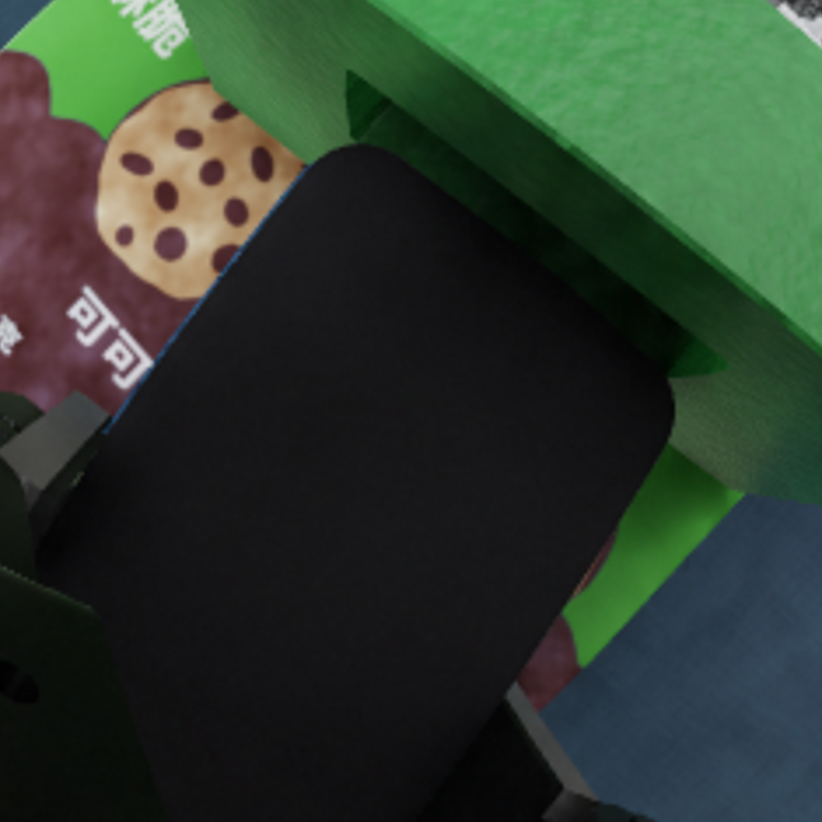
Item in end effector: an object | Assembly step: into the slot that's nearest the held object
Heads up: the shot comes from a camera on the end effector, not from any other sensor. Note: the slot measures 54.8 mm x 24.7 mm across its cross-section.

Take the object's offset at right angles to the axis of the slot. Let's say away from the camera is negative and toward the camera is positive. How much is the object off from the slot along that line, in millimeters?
-3.4 mm
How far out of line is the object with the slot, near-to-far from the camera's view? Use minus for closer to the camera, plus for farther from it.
+3.4 mm
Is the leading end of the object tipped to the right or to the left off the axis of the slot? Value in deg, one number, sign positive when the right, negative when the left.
-2
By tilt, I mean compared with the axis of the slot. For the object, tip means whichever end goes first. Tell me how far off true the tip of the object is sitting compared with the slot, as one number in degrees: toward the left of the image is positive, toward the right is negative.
2°
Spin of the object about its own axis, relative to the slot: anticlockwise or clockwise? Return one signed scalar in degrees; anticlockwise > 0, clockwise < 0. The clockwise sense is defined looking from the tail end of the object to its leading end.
-13
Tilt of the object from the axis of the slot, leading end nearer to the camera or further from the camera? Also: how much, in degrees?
1 degree further
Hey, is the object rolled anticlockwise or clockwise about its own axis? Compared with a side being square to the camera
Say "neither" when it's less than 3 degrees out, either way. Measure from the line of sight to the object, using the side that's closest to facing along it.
clockwise
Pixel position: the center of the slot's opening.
(522, 239)
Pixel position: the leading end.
(509, 262)
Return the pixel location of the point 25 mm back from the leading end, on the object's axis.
(392, 430)
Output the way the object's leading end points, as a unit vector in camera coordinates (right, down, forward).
[0.55, -0.80, 0.24]
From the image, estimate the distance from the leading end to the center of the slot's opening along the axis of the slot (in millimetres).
2.4
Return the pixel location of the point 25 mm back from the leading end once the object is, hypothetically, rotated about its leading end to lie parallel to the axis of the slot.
(385, 425)
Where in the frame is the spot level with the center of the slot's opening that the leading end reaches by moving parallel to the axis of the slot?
(520, 247)
